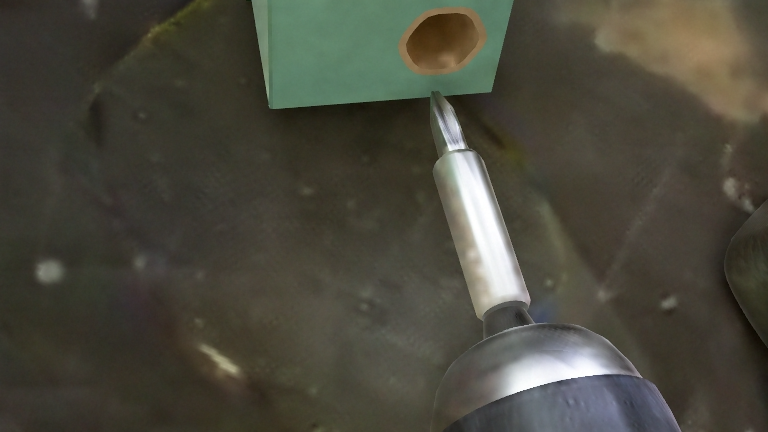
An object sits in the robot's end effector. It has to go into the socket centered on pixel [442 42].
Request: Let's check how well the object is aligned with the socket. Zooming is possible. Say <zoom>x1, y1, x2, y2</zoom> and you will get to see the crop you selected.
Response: <zoom>270, 0, 520, 250</zoom>
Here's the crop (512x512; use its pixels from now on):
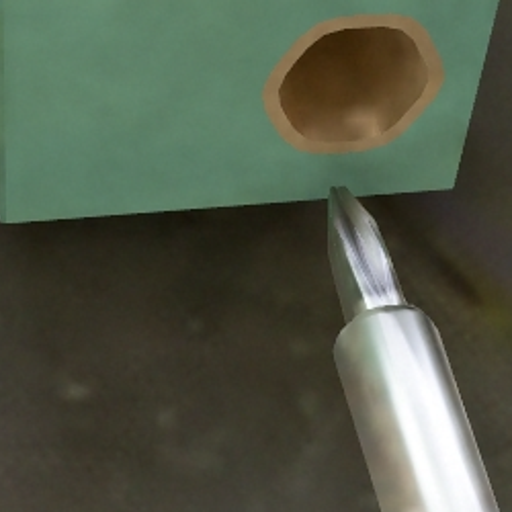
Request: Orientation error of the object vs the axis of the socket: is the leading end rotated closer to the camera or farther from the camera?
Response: closer
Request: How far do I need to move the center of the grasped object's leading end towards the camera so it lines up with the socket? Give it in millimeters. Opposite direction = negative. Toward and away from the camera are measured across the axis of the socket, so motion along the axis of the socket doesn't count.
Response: 9.6
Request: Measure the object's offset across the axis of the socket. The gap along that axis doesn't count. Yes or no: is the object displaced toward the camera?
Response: No
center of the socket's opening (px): (353, 86)
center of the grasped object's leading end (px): (335, 187)
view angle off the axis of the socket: 44 degrees
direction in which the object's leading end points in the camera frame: [-0.21, -0.81, 0.55]
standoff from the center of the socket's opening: 2.3 mm
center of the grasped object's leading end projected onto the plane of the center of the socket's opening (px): (330, 171)
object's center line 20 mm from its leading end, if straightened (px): (385, 345)
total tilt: 3 degrees
